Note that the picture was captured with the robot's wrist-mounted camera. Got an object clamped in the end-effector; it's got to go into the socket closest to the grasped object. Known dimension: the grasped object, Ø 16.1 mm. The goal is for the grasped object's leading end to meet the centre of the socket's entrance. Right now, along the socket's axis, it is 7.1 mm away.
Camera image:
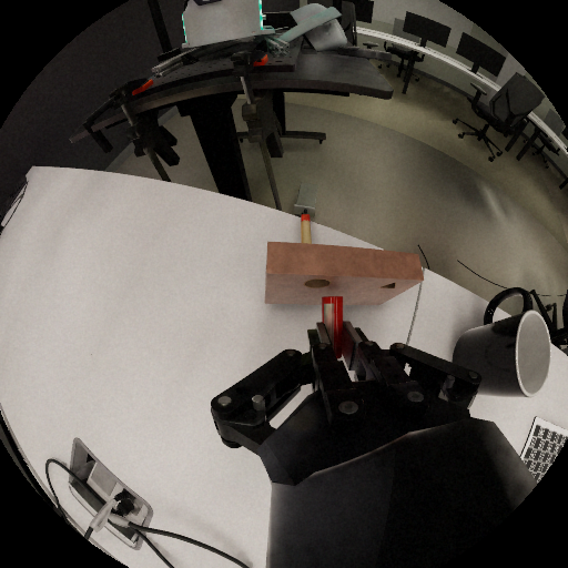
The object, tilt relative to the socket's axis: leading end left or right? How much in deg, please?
right, 2 deg
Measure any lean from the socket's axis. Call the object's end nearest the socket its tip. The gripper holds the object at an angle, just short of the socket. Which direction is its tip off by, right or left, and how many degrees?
Right, 2 degrees
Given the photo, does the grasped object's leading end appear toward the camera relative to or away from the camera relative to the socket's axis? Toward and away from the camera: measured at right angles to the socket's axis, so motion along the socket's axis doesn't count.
away
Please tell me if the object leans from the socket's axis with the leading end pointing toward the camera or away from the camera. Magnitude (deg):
toward, 15 deg
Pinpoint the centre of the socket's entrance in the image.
(317,283)
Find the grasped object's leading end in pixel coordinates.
(332,296)
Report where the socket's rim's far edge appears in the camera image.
(318,287)
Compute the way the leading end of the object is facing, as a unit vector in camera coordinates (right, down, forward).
[-0.01, -1.00, 0.08]
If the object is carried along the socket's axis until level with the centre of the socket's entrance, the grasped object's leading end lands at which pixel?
(331,287)
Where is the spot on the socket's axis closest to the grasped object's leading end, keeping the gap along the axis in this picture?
(318,293)
